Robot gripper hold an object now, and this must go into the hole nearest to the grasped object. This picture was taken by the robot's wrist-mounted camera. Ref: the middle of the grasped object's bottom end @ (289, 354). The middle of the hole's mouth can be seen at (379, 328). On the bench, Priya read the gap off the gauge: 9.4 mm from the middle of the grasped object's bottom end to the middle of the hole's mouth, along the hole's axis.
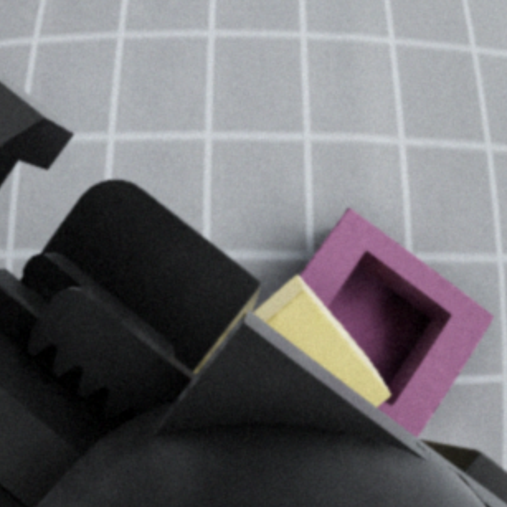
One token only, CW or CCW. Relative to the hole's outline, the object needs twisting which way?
CCW
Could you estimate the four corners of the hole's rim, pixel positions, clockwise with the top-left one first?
(366, 250), (452, 314), (391, 407), (301, 341)
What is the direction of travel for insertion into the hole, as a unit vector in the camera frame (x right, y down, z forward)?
[-0.04, 0.17, 0.98]
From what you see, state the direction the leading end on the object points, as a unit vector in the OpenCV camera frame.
[0.03, -0.12, 0.99]
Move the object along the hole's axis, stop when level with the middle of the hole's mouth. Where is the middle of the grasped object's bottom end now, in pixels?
(287, 355)
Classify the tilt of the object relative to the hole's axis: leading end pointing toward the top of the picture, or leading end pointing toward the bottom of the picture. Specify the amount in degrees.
up, 16.4 degrees
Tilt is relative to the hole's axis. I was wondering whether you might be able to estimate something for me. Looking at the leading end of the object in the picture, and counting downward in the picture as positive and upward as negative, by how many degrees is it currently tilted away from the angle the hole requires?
-16.4°
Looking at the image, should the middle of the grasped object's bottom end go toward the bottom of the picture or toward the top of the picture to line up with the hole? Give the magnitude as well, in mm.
up, 8.3 mm
